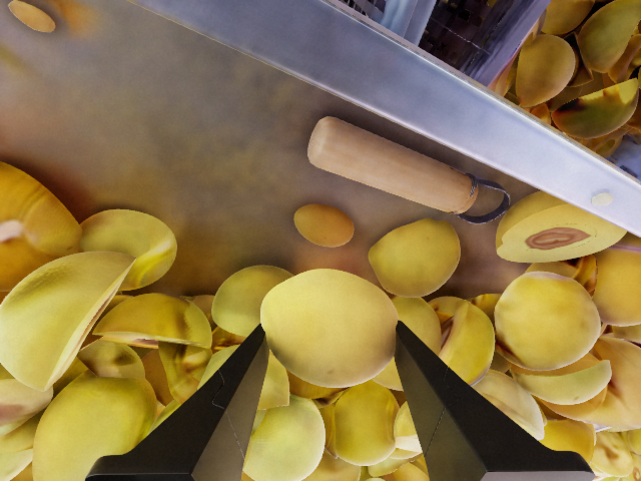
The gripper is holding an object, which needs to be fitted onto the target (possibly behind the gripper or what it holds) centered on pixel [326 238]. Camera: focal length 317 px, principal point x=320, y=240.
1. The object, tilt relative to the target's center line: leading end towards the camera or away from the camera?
Away

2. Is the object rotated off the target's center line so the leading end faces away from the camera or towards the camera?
Away

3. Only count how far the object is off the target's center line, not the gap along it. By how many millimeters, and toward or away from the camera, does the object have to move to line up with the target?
4.0 mm toward the camera.

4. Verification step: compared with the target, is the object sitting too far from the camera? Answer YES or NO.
YES

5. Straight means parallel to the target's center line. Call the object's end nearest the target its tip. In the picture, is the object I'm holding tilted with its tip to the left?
No

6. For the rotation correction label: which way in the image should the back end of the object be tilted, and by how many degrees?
Right, 3°
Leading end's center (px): x=330, y=321
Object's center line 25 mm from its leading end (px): x=333, y=365
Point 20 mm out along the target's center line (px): x=330, y=263
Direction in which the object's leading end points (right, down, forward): [-0.03, -0.51, 0.86]
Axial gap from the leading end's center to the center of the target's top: 53.3 mm
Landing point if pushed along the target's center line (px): x=319, y=244
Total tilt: 15 degrees
